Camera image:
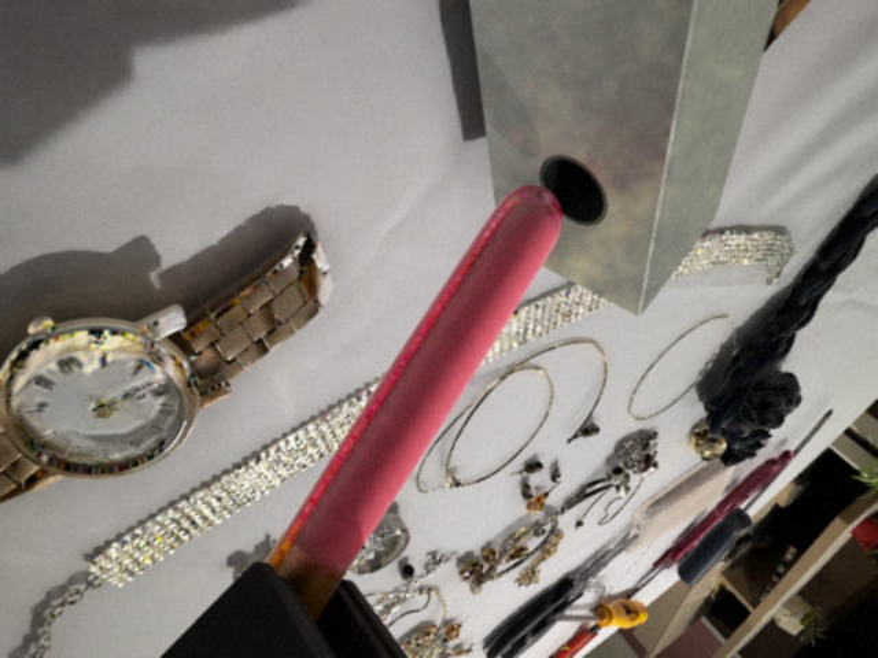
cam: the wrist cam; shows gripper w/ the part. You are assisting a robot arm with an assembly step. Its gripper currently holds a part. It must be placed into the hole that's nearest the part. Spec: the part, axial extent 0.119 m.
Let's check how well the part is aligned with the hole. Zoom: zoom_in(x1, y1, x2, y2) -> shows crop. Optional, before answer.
zoom_in(280, 100, 630, 450)
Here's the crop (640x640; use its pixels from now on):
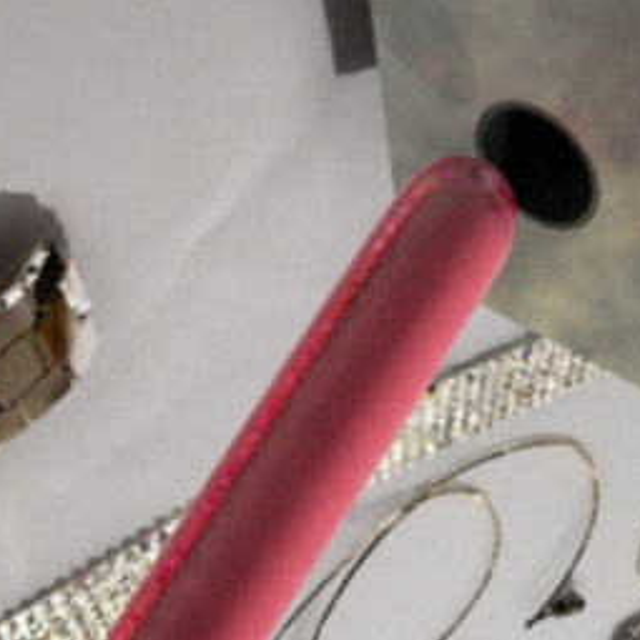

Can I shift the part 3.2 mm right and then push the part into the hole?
Not yet. Swing the part's rear end 8.3 degrees left and 7.9 degrees toward the camera, pivoting on its leading end. Then make that move, and slide it straight in.

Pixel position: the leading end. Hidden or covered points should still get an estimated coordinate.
x=488, y=170

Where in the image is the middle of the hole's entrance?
x=535, y=168

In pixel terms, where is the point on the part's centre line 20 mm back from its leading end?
x=377, y=341

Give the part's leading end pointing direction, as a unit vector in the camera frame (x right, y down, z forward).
[0.54, -0.82, 0.19]

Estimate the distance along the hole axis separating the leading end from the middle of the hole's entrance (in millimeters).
3.8

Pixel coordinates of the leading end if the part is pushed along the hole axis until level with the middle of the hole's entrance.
x=510, y=145
